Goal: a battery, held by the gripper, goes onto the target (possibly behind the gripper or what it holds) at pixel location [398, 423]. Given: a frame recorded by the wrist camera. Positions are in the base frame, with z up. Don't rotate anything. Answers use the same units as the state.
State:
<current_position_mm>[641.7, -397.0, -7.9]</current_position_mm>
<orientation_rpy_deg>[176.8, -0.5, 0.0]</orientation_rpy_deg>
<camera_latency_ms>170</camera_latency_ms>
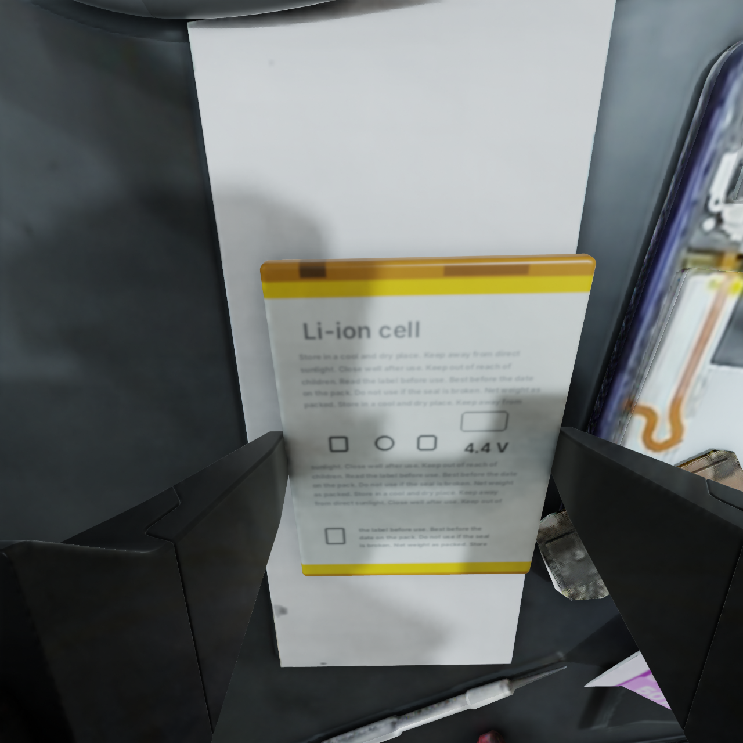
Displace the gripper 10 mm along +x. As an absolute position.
[651.7, -397.0, -7.9]
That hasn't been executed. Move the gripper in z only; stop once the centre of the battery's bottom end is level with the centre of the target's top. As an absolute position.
[641.7, -397.0, -34.5]
